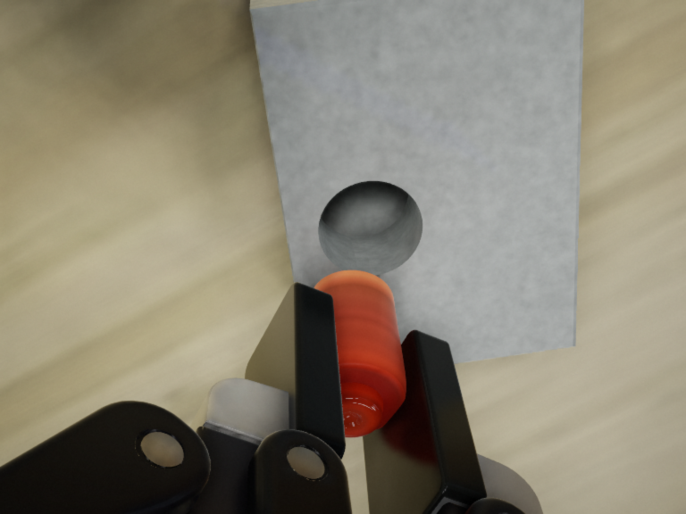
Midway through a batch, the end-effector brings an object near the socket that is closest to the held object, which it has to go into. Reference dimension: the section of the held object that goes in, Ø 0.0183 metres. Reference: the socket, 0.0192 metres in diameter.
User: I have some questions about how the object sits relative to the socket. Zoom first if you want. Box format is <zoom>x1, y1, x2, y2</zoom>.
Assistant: <zoom>170, 140, 510, 480</zoom>
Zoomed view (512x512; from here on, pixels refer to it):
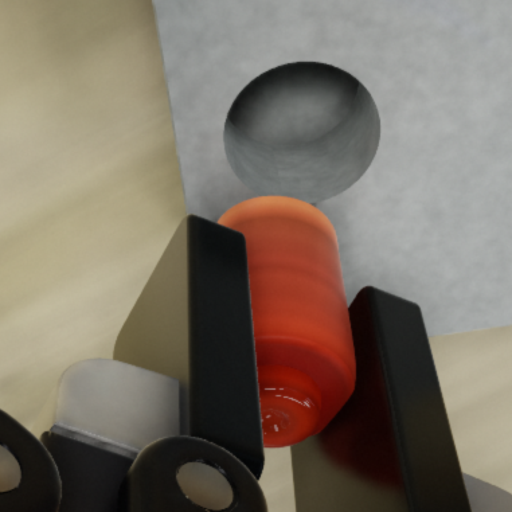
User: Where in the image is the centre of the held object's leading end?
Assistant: [274, 240]
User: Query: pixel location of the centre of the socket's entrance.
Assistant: [302, 135]
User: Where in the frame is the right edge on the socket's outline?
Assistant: [379, 117]
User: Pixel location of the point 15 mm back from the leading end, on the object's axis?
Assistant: [272, 330]
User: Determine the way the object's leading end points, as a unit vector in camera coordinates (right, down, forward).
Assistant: [0.02, -0.65, 0.76]
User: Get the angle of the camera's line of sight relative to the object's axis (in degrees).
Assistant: 44
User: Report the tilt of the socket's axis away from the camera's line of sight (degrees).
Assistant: 26
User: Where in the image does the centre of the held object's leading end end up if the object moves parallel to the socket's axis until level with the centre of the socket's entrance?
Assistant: [272, 232]
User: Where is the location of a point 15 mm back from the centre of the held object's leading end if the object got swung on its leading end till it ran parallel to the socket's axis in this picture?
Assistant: [286, 307]
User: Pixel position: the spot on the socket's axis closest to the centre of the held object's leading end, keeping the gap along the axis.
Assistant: [304, 142]
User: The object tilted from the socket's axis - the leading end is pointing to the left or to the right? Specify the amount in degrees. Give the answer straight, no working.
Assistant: 9° right
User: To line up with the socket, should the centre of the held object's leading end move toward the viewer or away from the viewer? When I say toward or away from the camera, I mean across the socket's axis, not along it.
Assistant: toward
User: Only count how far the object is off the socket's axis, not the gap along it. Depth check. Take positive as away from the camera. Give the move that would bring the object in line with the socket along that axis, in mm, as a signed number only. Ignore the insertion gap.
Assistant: -12
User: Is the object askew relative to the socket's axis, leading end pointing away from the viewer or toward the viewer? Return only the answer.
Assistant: toward
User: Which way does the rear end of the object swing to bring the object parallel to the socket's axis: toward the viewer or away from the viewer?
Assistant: toward
